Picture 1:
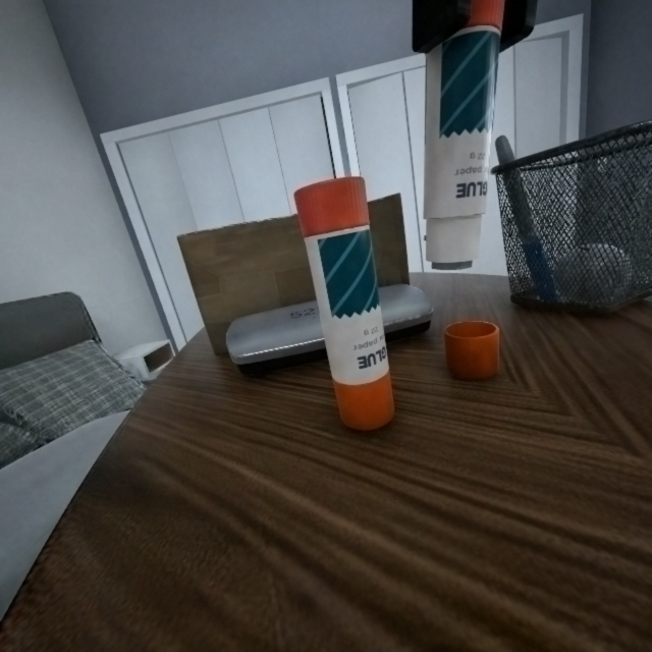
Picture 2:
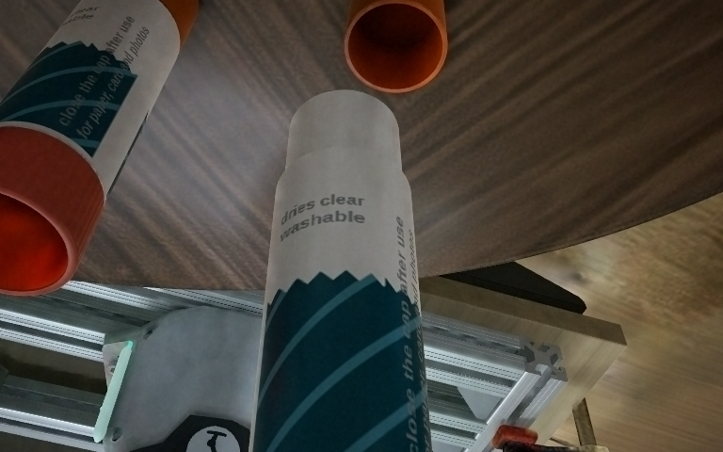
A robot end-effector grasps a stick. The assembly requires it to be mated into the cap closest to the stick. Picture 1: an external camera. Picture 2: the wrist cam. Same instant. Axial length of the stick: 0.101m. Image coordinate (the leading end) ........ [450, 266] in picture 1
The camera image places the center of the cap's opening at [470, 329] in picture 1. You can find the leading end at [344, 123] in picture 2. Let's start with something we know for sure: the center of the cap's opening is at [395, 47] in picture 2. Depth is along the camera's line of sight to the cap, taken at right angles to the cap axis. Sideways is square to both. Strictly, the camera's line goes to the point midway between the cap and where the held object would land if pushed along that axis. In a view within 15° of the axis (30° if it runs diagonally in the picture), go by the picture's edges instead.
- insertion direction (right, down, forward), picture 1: [0.19, 0.94, 0.29]
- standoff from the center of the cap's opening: 35.6 mm
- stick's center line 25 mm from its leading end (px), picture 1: [453, 211]
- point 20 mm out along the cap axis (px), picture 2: [393, 89]
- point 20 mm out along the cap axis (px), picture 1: [468, 292]
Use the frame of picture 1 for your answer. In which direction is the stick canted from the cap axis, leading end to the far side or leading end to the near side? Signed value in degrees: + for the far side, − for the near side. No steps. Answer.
1
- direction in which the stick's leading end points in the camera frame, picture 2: [-0.01, -0.72, 0.69]
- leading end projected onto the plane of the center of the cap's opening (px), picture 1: [454, 334]
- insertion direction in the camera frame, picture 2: [0.05, -0.66, 0.75]
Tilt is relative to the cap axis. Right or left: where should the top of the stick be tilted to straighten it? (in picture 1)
left
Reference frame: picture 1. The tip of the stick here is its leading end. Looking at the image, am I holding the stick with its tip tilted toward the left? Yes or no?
Yes
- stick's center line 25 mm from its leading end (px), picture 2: [343, 204]
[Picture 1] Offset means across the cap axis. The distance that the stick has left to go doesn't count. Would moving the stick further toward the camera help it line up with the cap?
No
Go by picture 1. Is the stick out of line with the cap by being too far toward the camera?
Yes
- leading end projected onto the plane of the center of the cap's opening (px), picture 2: [354, 44]
